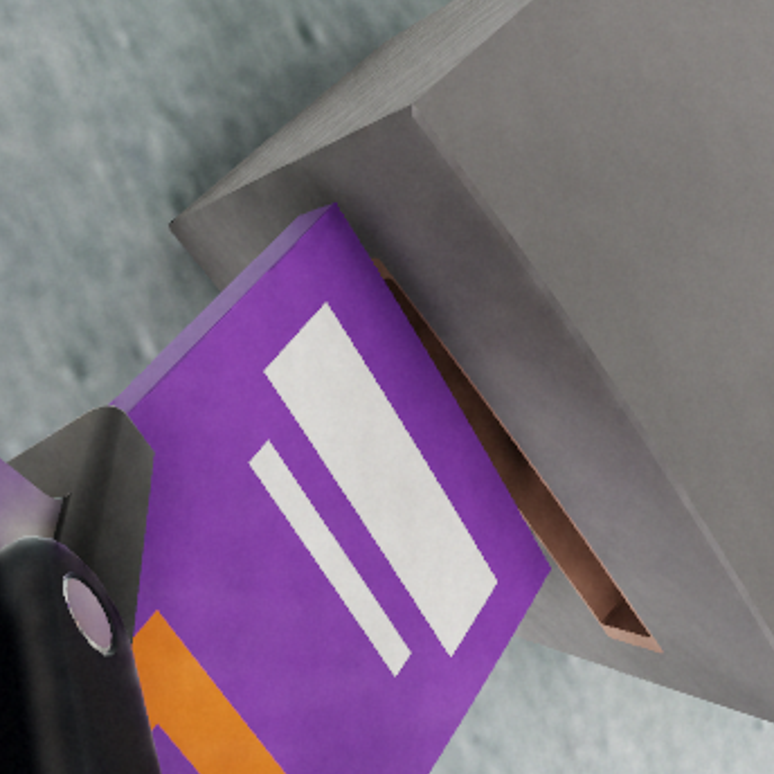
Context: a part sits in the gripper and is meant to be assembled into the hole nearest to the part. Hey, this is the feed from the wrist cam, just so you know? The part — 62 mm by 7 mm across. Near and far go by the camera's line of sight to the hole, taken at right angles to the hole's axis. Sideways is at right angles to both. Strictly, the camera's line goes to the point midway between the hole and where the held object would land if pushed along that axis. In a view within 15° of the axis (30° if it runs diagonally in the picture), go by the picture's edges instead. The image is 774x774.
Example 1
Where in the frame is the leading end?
(436,401)
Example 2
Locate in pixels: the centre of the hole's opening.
(510,468)
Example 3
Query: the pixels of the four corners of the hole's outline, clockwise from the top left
(349,285), (390,277), (652,638), (601,624)
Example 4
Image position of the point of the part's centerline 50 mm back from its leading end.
(230,675)
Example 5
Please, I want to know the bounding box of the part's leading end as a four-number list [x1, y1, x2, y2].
[298, 201, 553, 570]
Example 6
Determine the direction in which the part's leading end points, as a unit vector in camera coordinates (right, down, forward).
[0.58, -0.62, 0.53]
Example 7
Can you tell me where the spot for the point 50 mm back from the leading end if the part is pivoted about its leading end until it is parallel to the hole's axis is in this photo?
(166,665)
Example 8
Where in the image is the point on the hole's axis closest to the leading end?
(491,488)
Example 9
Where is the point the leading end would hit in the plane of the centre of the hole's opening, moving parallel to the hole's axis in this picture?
(456,381)
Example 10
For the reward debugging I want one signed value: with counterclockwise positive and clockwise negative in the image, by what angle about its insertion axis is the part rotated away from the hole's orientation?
-7°
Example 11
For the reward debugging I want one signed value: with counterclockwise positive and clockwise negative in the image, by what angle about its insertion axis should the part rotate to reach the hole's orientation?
7°
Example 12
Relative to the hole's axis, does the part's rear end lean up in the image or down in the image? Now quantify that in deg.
down, 7 degrees
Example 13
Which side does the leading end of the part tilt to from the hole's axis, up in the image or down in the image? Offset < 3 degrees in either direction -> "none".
up
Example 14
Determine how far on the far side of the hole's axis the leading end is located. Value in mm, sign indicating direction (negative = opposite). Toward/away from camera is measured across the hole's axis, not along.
-9.1
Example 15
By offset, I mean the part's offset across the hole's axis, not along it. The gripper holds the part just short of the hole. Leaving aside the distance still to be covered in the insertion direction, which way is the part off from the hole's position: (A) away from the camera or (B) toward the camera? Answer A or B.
B
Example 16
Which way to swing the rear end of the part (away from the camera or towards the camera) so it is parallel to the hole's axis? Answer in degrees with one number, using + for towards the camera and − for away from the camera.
-20
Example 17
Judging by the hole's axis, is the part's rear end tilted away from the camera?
no
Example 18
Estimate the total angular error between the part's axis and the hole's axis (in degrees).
22 degrees
